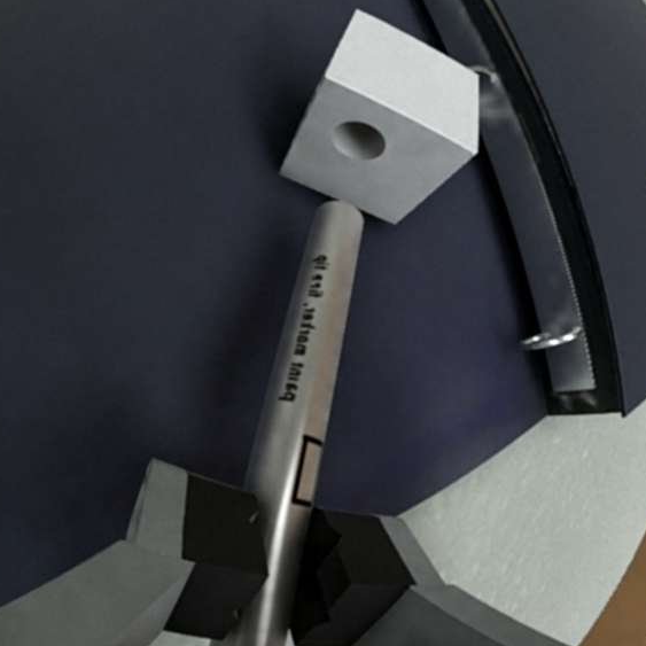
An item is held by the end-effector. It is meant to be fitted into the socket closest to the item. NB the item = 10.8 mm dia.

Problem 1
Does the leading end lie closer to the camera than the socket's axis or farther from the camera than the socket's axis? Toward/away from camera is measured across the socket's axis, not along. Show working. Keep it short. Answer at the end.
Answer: Leading end at (339, 216), socket at (358, 141)
Gap along the axis ≈ 16.2 mm
Pushed straight in, it lands at (355, 162)
Its miss has a component of 20.5 px farther from the camera
Scale that way ≈ 2.75 px/mm
Offset = 20.5 / 2.75 = 7.5 mm
Answer: Farther
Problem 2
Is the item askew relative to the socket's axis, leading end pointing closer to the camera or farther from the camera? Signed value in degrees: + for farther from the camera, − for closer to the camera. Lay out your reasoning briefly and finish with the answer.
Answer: If it were straight, the item would be seen about 58° from end-on
It's seen about 46° from end-on
Its back end leans 58 - 46 = 12° closer to the camera, so its leading end points farther from the camera
Answer: 12
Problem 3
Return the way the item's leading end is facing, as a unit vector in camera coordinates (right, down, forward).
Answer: [0.14, -0.73, 0.66]
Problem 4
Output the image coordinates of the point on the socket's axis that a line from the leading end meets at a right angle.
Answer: (341, 196)
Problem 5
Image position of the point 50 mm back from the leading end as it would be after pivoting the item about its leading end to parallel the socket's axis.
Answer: (275, 445)
